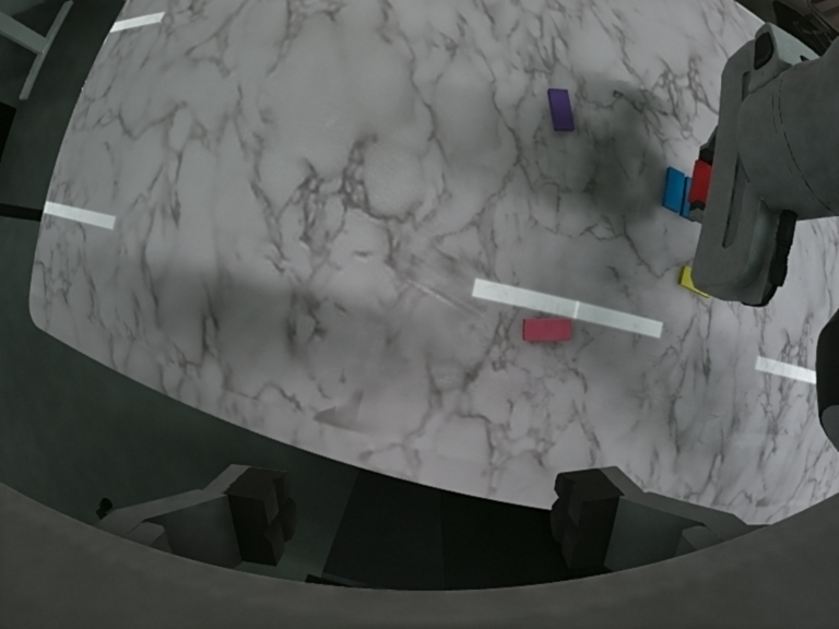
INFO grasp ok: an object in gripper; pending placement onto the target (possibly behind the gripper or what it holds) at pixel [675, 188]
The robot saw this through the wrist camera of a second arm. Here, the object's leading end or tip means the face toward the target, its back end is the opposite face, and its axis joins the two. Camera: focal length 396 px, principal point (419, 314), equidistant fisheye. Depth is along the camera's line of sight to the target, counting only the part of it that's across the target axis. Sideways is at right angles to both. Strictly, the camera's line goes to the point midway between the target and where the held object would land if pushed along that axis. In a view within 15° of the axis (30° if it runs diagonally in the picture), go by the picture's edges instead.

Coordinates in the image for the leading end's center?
(698, 185)

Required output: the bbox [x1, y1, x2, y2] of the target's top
[664, 165, 685, 212]

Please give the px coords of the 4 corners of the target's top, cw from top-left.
(670, 165), (685, 173), (680, 212), (664, 205)

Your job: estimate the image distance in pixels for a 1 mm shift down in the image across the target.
1.0

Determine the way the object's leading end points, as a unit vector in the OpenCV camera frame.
[0.03, -0.15, 0.99]

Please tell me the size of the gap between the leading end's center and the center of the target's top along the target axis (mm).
37 mm

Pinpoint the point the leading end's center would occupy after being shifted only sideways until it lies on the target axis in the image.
(697, 180)

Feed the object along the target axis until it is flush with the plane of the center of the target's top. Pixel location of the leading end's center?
(676, 193)

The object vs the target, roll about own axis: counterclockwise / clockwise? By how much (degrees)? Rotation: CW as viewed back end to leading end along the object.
Clockwise, 2.6°

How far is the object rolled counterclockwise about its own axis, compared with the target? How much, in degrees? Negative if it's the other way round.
-2.6

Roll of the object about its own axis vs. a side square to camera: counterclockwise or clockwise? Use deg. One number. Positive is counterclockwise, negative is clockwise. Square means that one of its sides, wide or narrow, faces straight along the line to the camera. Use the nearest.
-34.7

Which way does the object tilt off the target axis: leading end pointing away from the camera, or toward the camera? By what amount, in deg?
Away, 2.5°

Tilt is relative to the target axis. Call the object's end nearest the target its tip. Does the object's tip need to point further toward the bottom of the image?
Yes

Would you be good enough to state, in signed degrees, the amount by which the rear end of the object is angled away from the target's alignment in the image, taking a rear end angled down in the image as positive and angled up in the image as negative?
+4.1°

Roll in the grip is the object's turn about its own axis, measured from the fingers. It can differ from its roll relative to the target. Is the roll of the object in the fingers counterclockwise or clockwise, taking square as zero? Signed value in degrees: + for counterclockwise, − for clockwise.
-1.7
